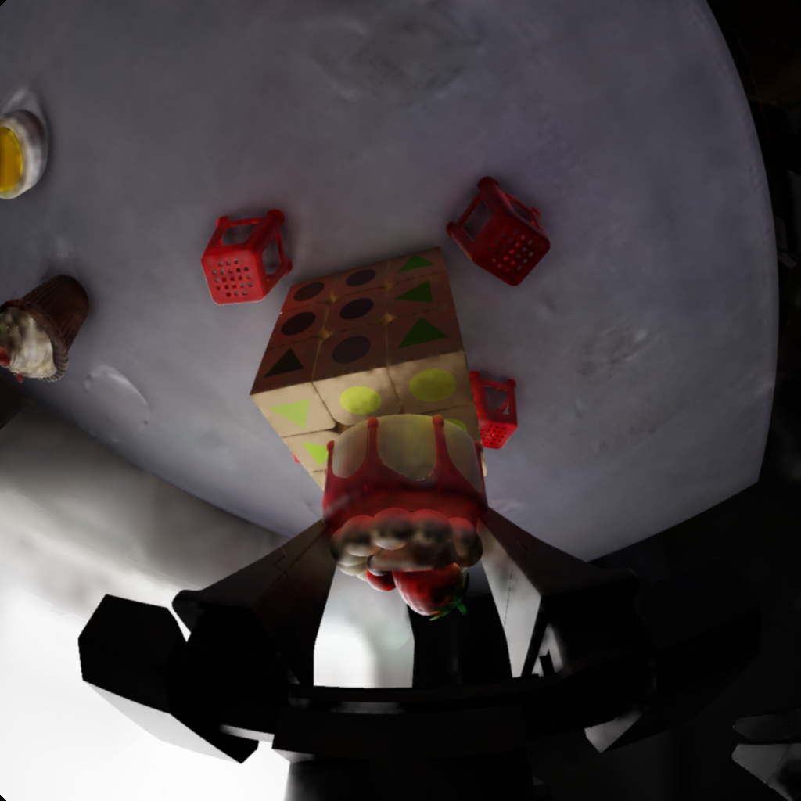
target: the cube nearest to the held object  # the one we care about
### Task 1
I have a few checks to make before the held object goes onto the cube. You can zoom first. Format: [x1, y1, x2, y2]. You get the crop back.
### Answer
[90, 341, 550, 801]
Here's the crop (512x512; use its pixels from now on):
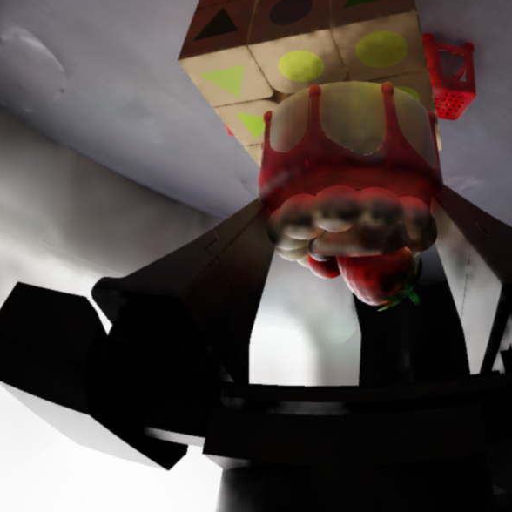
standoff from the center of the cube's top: 9 mm
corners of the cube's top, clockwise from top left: (174, 61), (420, 9), (443, 151), (266, 177)
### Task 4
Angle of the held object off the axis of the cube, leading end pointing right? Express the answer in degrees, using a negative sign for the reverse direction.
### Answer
-1
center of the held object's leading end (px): (347, 131)
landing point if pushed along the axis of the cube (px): (346, 112)
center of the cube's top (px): (325, 113)
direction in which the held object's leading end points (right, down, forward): [-0.03, -0.73, 0.68]
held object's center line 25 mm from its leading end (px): (349, 189)
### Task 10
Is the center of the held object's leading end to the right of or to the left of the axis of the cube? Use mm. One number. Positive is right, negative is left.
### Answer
9
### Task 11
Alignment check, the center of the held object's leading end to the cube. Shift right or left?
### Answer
left
